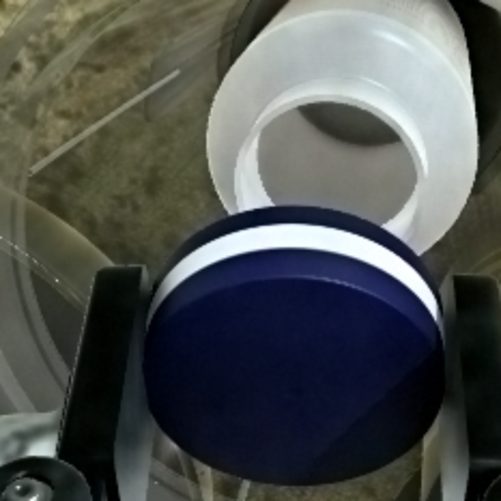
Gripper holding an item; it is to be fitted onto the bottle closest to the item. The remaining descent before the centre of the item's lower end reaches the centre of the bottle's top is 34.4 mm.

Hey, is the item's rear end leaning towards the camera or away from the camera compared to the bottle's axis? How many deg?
away, 13.9°
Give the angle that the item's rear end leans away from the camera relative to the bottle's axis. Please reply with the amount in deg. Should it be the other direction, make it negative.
13.9
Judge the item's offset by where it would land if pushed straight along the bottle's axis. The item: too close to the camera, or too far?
Too far
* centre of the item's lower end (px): [295, 322]
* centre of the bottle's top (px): [329, 188]
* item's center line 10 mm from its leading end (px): [293, 374]
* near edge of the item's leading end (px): [337, 207]
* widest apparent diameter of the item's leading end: 294 px
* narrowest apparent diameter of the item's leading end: 216 px
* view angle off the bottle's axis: 20.2°
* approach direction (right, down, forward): [0.15, -0.44, 0.89]
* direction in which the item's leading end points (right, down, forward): [0.05, -0.67, 0.74]
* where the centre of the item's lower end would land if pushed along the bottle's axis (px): [323, 229]
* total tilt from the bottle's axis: 16.8°
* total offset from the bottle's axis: 7 mm
